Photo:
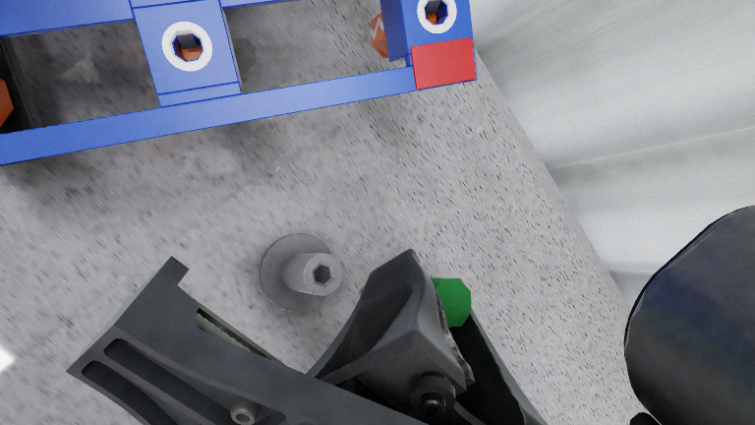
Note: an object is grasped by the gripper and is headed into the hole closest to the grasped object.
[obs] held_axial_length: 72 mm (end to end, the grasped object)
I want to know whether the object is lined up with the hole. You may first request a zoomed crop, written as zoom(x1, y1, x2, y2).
zoom(290, 260, 390, 360)
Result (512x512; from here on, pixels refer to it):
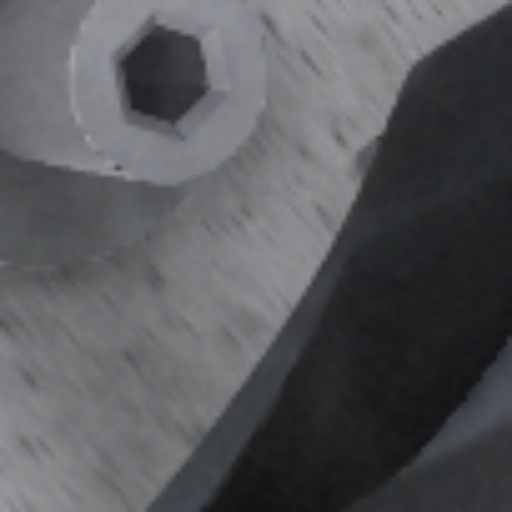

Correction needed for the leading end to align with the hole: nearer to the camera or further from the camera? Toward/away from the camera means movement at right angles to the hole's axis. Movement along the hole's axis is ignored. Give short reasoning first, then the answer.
Leading end at (367,162), hole at (171,75)
Gap along the axis ≈ 25.8 mm
Pushed straight in, it lands at (249,146)
Its miss has a component of 85.6 px further from the camera
Scale that way ≈ 8.89 px/mm
Offset = 85.6 / 8.89 = 9.6 mm
=> nearer

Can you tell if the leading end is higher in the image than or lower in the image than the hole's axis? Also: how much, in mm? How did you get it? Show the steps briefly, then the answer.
Leading end at (367,162), hole at (171,75)
Gap along the axis ≈ 25.8 mm
Pushed straight in, it lands at (249,146)
Its miss has a component of 62.6 px toward the bottom of the picture
Scale that way ≈ 9.87 px/mm
Offset = 62.6 / 9.87 = 6.3 mm
=> lower, 6.3 mm
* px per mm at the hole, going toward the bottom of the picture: 9.9
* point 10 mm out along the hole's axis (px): (212,78)
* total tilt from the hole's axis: 4°
